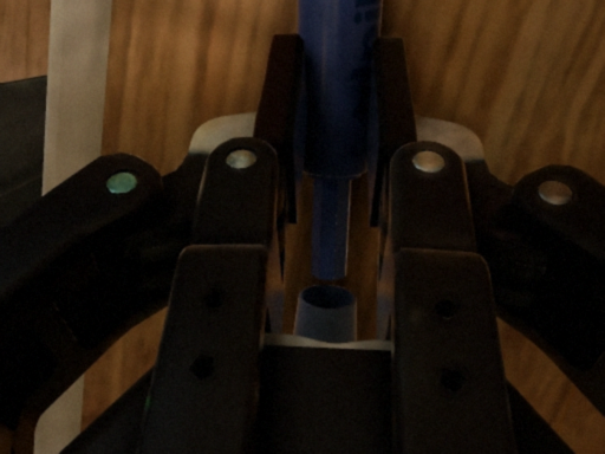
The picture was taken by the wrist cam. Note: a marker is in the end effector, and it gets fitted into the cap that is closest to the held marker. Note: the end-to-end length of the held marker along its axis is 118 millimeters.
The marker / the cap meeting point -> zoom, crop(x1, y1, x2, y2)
crop(230, 140, 430, 340)
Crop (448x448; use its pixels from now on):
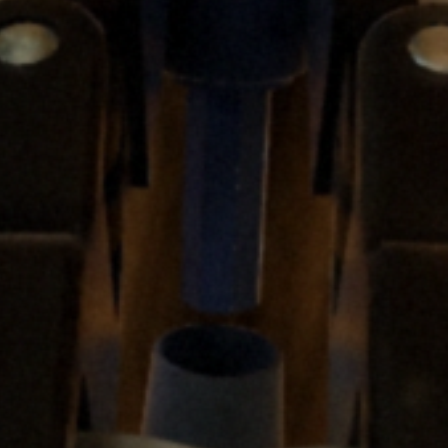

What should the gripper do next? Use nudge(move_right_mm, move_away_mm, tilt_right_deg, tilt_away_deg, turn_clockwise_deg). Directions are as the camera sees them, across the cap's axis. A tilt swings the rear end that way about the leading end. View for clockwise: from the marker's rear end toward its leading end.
nudge(0.1, 1.8, 2, 0, 0)
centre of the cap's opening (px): (218, 349)
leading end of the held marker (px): (220, 297)
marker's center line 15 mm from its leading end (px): (226, 169)
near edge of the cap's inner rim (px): (216, 376)
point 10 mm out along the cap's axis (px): (223, 269)
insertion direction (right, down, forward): [-0.05, 0.94, 0.33]
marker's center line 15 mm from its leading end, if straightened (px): (230, 169)
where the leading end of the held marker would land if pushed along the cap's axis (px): (216, 356)
